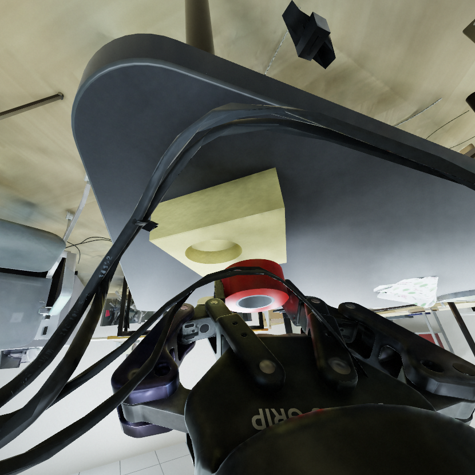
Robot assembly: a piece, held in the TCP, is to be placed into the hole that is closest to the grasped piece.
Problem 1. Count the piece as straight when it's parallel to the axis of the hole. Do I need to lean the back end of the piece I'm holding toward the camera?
No.
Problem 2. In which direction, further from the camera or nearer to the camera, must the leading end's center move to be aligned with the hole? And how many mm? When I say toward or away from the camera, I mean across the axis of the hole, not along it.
3 mm further
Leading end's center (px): (251, 275)
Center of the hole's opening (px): (213, 253)
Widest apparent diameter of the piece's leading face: 62 px
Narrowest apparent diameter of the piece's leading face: 28 px
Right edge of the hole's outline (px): (242, 250)
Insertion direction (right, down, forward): [-0.06, -0.93, 0.37]
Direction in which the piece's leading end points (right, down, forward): [-0.03, -0.85, 0.53]
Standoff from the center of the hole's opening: 25 mm
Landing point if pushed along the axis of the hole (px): (247, 248)
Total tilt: 10.7°
